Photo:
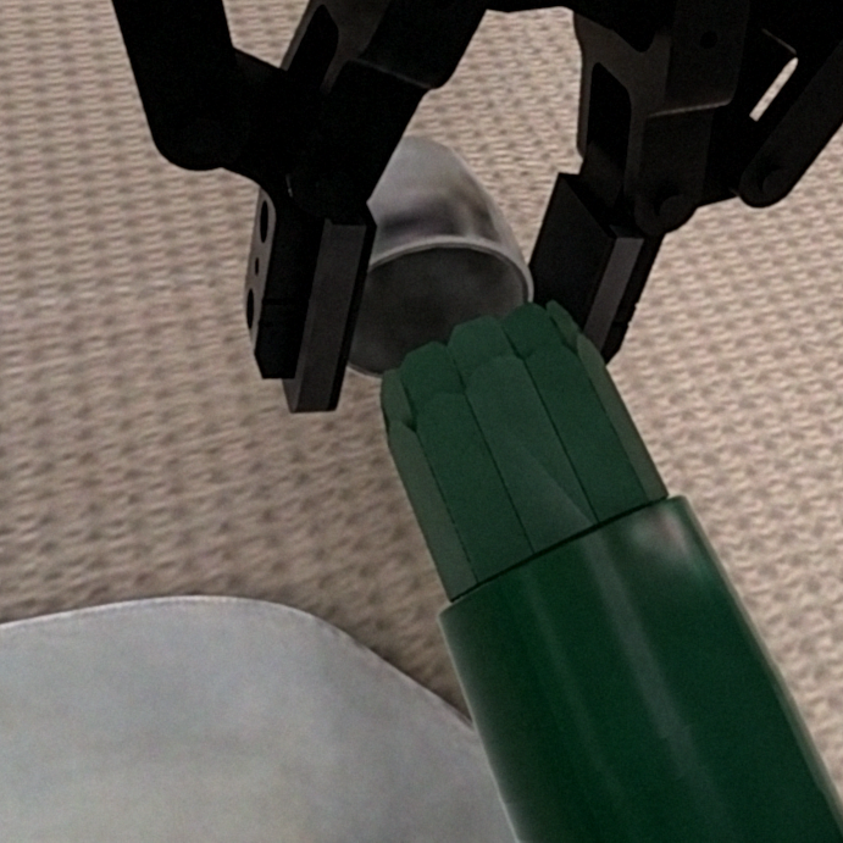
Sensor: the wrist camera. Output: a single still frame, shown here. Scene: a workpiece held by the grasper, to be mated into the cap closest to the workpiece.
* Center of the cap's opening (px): [429, 315]
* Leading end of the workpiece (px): [471, 349]
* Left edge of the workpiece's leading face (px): [374, 391]
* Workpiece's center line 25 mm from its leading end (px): [543, 510]
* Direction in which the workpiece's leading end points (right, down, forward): [-0.42, -0.84, 0.35]
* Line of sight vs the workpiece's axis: 74.7 degrees
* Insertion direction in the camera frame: [-0.28, -0.68, 0.68]
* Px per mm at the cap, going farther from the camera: 3.6
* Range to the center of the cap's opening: 17.8 cm
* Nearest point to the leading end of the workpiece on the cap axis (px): [461, 431]
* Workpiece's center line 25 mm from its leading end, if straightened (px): [516, 498]
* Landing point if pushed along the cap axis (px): [435, 231]
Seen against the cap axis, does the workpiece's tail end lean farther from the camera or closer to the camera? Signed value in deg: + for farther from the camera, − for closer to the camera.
21.0
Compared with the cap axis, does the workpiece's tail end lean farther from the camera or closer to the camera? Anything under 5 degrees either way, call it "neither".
Farther
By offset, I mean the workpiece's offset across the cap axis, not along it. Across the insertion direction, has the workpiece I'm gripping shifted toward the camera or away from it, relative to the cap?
It has shifted toward the camera.
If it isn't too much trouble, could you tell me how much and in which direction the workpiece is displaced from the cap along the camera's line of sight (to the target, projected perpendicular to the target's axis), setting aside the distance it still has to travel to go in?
20.2 mm toward the camera
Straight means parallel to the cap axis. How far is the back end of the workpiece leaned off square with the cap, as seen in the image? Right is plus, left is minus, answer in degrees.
7.2°
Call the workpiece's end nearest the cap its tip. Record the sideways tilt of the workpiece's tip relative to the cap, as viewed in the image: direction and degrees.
Left, 7.2°
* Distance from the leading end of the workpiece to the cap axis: 20.8 mm
